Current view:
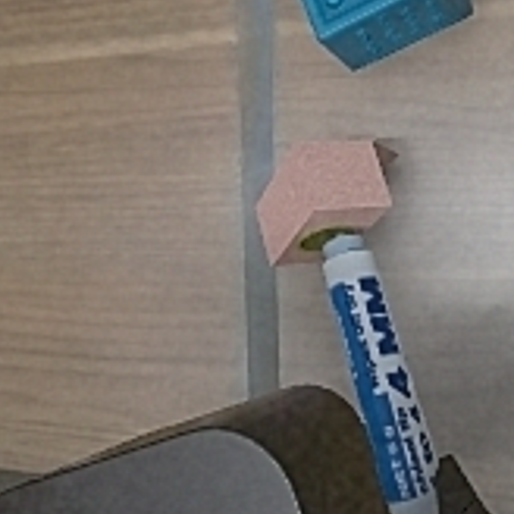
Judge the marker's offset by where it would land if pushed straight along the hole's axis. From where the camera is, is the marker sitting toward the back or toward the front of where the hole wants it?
front

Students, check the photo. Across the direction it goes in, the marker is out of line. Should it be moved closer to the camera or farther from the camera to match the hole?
Farther

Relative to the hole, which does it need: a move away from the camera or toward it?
away

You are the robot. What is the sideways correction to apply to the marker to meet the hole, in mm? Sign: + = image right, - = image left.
-5.1 mm
